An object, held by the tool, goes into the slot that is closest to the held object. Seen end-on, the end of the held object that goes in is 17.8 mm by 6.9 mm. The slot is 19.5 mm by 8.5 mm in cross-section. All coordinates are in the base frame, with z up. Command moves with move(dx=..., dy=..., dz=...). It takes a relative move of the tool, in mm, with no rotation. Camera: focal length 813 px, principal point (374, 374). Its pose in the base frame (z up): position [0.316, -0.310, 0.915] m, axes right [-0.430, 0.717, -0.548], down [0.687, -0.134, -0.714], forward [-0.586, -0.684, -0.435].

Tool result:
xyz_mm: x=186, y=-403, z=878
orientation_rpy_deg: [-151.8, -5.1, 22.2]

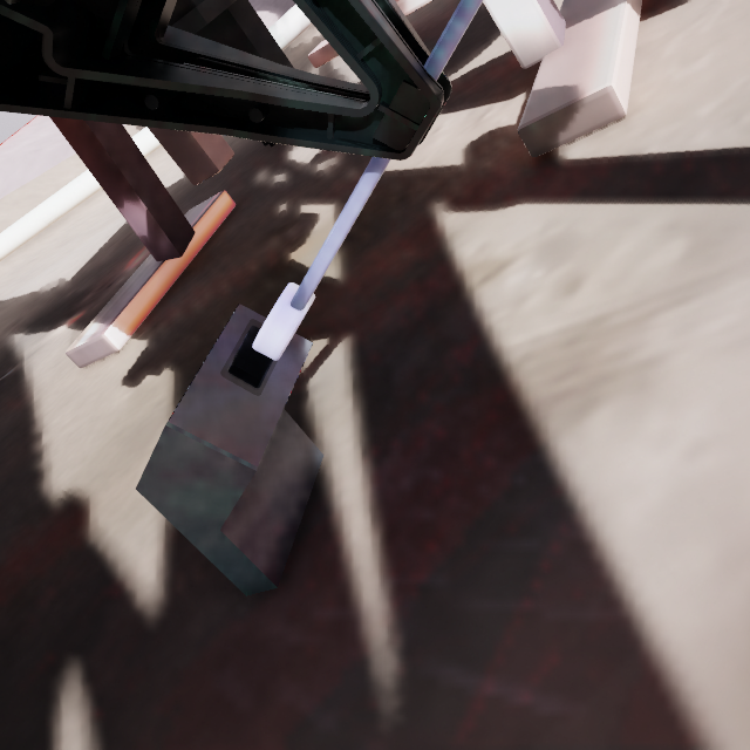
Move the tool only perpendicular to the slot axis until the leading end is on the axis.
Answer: move(dx=0, dy=-1, dz=2)
